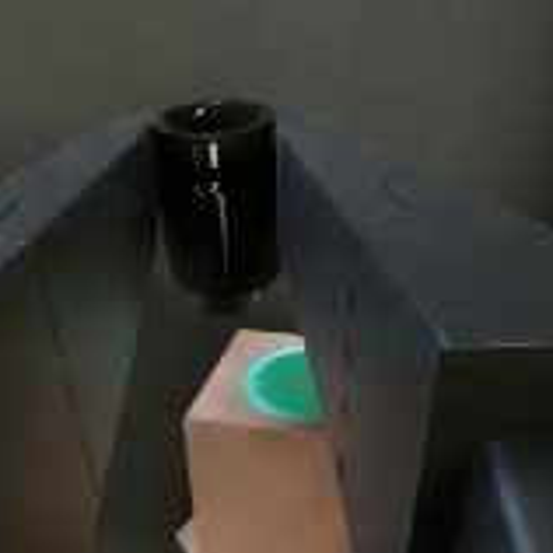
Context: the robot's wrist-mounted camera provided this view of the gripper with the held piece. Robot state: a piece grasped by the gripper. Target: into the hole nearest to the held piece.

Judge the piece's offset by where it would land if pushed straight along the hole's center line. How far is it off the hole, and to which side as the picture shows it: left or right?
12.2 mm to the left

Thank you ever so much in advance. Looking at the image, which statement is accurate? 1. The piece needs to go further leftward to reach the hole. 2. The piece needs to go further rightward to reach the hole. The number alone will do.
2

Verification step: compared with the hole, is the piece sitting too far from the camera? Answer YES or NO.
NO

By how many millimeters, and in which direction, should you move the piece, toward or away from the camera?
2.6 mm away from the camera

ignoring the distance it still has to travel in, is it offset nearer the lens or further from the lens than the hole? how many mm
nearer the lens, 2.6 mm
